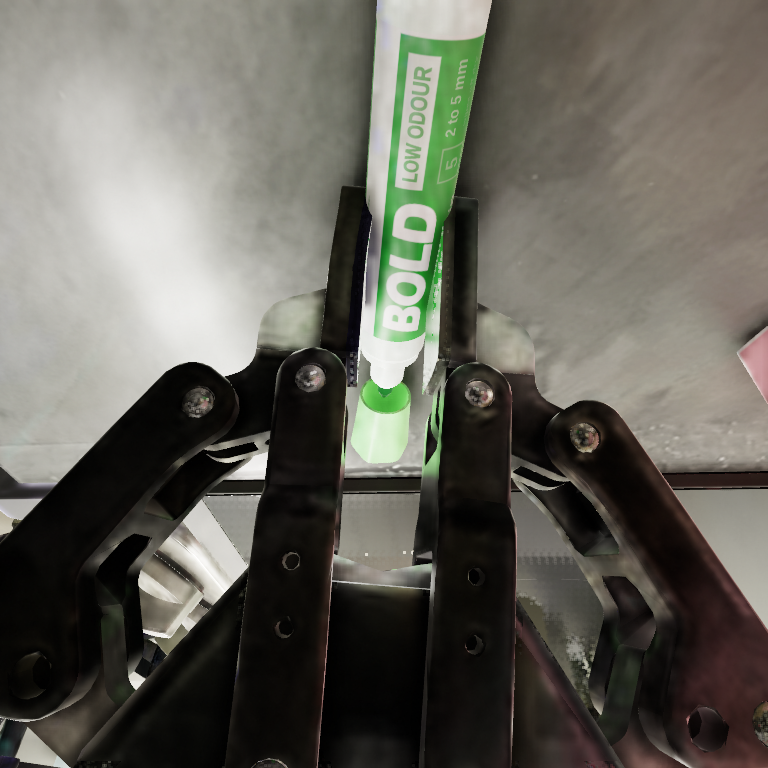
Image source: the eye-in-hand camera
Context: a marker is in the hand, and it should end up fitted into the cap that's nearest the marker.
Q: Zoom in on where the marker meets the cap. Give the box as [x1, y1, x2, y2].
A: [320, 290, 480, 450]
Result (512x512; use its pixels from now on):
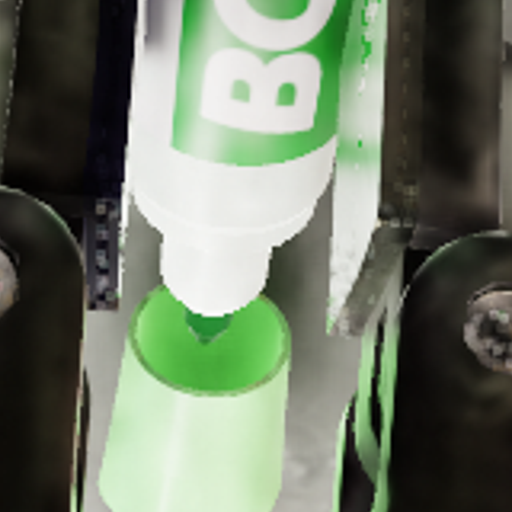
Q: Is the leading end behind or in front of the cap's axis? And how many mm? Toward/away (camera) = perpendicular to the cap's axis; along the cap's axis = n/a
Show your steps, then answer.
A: Leading end at (205, 338), cap at (209, 334)
Gap along the axis ≈ 1.6 mm
Pushed straight in, it lands at (203, 349)
Its miss has a component of 15.6 px toward the viewer
Scale that way ≈ 8.1 px/mm
Offset = 15.6 / 8.1 = 1.9 mm
Final answer: 1.9 mm in front
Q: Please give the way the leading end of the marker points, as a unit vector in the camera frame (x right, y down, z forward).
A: [-0.08, 0.67, 0.74]
